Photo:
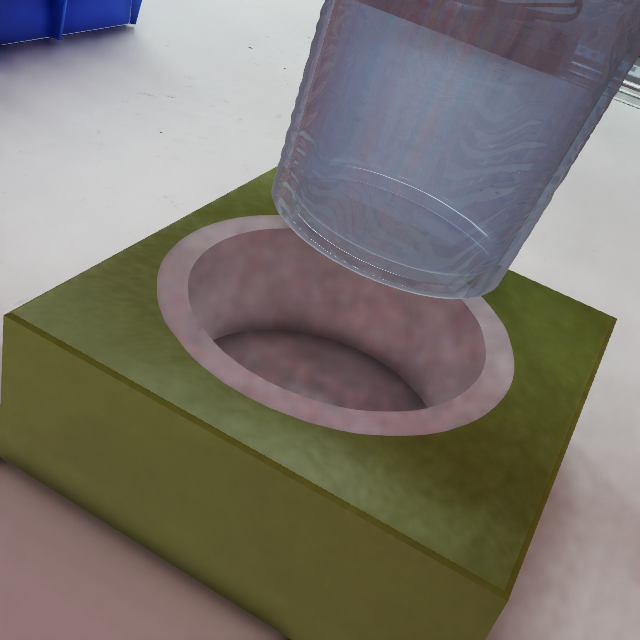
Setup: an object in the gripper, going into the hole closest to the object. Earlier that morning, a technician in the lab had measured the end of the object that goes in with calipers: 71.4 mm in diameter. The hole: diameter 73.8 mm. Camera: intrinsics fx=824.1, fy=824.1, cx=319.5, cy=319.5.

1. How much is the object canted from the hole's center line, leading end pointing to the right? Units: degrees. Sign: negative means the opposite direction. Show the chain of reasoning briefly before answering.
Leading end at (386, 232)
50 mm back along its center line: (461, 58)
If it were straight, that would be at (444, 55)
The difference has a component of 17.6 px to the right
At about 4.1 px/mm, that's 17.6 / 4.1 = 4.3 mm
Its top leans asin(4.3 / 50) = 5° that way, so its leading end points to the left
Final answer: -5
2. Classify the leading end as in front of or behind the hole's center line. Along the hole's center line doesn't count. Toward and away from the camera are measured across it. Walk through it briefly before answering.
Leading end at (386, 232), hole at (340, 307)
Gap along the axis ≈ 4.8 mm
Pushed straight in, it lands at (381, 247)
Its miss has a component of 69.3 px away from the viewer
Scale that way ≈ 1.9 px/mm
Offset = 69.3 / 1.9 = 36.5 mm
Final answer: behind
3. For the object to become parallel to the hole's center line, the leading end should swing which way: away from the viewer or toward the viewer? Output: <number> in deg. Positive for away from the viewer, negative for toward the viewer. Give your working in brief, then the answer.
Leading end at (386, 232)
50 mm back along its center line: (461, 58)
If it were straight, that would be at (444, 55)
The difference has a component of 4.3 px away from the viewer
At about 1.05 px/mm, that's 4.3 / 1.05 = 4.1 mm
Its top leans asin(4.1 / 50) = 5° that way, so its leading end points toward the viewer
Final answer: +5
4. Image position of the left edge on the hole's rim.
(195, 261)
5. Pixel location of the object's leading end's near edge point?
(372, 283)
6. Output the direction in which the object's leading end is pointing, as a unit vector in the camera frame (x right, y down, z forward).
[-0.33, 0.81, 0.48]
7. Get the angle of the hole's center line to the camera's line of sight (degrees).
58
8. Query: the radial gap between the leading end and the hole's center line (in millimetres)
36.9
